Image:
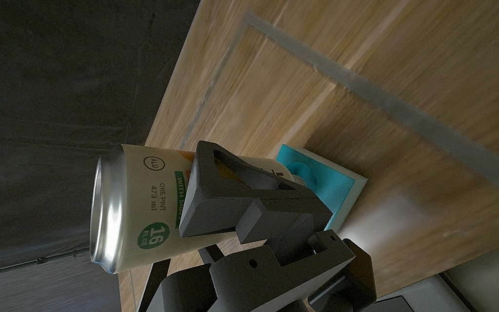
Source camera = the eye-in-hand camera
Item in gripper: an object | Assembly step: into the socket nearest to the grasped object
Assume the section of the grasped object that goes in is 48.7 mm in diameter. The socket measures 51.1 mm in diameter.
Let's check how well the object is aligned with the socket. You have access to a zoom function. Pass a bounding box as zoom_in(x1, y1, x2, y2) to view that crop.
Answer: zoom_in(130, 82, 360, 312)
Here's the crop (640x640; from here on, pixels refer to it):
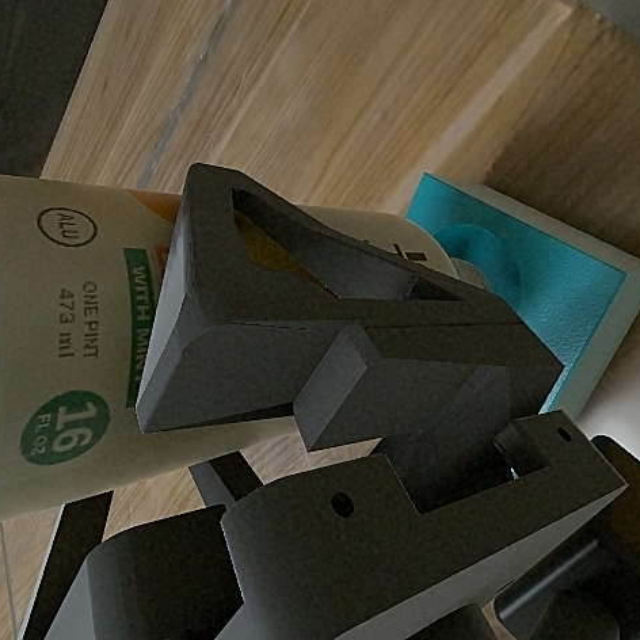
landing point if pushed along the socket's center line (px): (460, 298)
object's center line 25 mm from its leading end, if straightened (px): (425, 302)
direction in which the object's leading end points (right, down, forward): [0.73, 0.08, 0.68]
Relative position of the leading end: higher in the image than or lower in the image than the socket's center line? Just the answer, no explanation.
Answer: lower
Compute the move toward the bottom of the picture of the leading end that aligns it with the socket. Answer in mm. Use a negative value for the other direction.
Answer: -6.0
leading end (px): (458, 298)
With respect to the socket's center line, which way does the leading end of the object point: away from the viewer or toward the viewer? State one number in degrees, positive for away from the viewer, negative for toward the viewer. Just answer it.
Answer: -3
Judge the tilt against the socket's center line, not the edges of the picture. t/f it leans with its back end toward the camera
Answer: false
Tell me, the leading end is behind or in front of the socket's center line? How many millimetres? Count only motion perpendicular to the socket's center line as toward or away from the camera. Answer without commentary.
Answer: 2.3 mm behind
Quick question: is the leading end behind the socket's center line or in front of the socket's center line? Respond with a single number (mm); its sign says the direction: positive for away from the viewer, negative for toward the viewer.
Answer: 2.3
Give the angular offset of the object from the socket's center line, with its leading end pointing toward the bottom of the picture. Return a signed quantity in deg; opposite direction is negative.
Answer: 1
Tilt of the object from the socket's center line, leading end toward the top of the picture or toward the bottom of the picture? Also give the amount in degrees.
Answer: 1° down
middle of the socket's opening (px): (462, 283)
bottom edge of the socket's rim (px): (472, 344)
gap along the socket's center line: 1.5 mm
